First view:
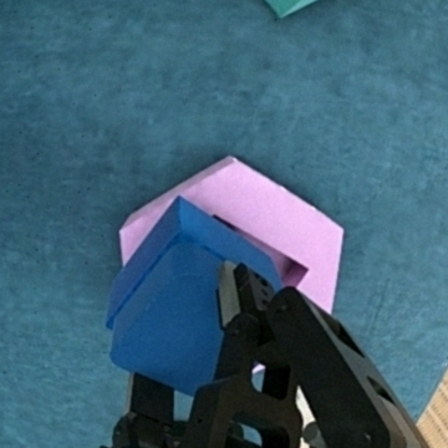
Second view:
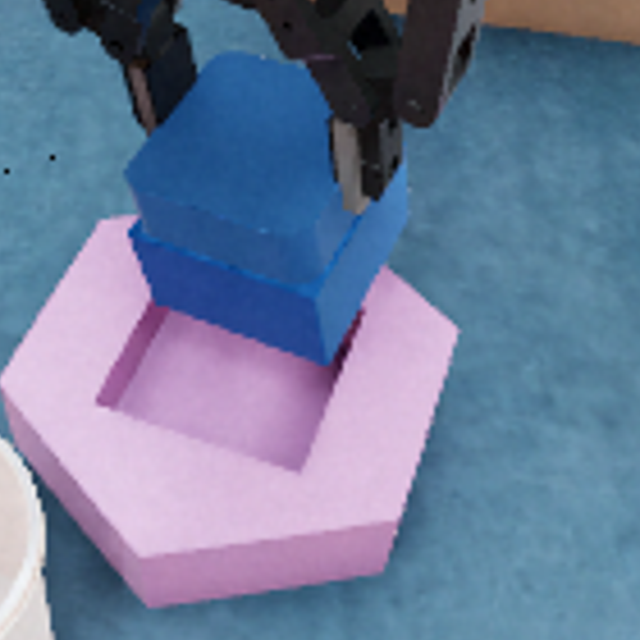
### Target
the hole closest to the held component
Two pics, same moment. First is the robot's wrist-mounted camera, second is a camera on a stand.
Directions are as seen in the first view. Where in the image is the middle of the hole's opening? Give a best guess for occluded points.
[233, 288]

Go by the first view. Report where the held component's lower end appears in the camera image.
[191, 269]

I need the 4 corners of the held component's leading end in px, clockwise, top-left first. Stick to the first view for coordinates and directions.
[178, 194], [272, 257], [202, 328], [112, 281]

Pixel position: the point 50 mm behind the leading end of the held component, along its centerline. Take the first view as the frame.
[197, 331]

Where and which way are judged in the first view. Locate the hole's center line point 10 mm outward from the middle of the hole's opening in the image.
[235, 295]

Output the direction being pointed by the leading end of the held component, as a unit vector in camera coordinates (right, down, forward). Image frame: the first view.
[-0.07, -0.63, 0.77]

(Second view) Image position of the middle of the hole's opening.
[234, 354]

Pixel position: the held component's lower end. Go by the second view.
[282, 258]

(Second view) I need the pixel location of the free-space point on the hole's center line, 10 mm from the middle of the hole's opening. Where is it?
[234, 335]

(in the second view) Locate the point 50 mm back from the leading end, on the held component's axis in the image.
[261, 159]

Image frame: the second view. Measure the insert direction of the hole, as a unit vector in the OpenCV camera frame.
[-0.16, 0.63, 0.76]

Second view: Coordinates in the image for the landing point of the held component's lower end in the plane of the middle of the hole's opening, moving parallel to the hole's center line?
[279, 289]

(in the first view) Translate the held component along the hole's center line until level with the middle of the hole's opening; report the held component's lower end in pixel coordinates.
[191, 259]

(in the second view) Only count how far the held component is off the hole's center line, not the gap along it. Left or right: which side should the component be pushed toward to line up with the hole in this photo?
left

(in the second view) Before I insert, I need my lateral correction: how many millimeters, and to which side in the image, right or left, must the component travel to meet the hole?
14.2 mm, left

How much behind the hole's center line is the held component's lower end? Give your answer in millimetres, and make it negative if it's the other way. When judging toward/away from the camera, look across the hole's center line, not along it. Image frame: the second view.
29.6

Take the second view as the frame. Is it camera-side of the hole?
No.

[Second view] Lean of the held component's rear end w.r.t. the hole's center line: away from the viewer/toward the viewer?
toward

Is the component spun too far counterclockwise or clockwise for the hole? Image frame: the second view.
Clockwise

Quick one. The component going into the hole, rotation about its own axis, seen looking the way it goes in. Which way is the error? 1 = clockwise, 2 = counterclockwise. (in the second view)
1

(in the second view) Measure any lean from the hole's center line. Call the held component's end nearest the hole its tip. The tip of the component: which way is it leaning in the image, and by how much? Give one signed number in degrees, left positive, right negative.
-10.8°

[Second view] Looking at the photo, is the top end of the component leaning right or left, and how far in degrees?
Left, 10.8°

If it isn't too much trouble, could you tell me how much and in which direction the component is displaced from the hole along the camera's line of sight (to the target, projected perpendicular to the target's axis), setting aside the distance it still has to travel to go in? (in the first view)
23.0 mm toward the camera
